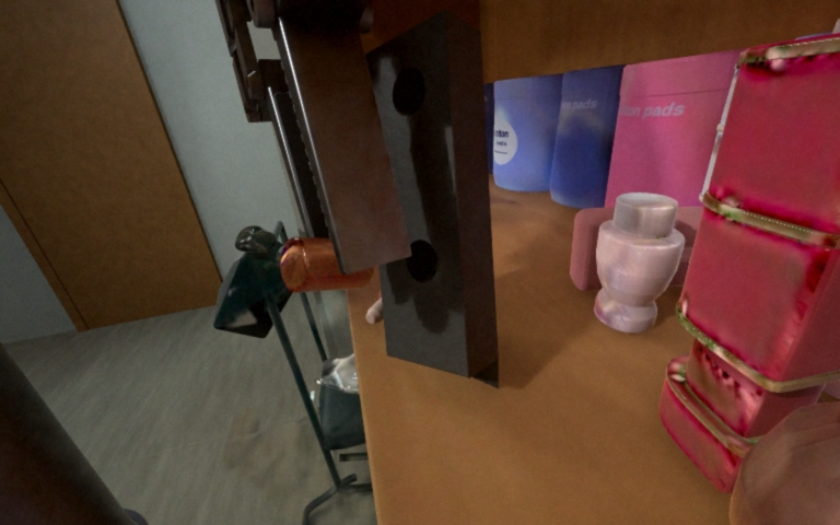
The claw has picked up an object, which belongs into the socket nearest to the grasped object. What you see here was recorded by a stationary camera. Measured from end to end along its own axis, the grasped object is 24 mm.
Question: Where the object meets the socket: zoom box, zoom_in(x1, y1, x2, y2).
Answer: zoom_in(210, 130, 470, 390)
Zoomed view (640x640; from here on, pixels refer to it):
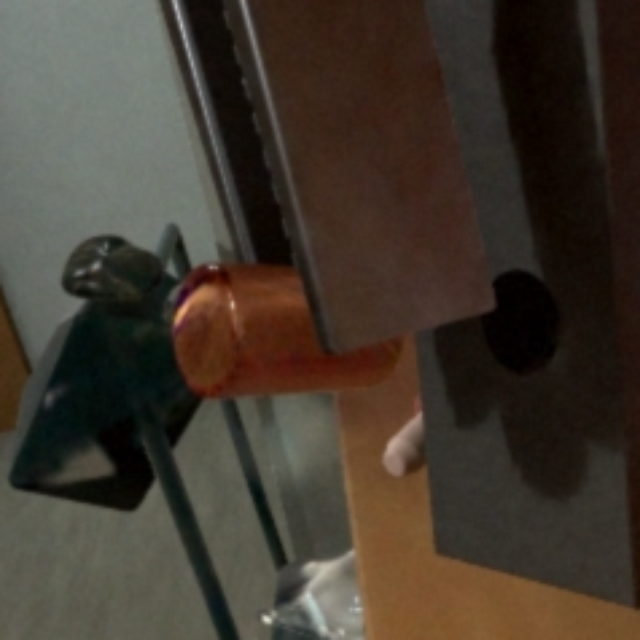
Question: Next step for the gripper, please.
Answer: Swing the object's rear end 8 deg toward the bottom of the picture, pivoting on its leading end. Shift the object 3.1 mm toward the bottom of the picture and 3.4 mm toward the viewer. Then push it straight in.
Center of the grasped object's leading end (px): [371, 329]
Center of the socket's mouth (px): [519, 322]
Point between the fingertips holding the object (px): [368, 319]
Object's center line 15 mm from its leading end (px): [274, 330]
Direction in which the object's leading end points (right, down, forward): [0.67, 0.00, 0.74]
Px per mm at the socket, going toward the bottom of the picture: 6.4
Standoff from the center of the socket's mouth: 26.0 mm
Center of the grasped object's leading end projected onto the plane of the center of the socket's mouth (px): [499, 306]
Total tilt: 8 deg
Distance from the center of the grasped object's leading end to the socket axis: 4.6 mm
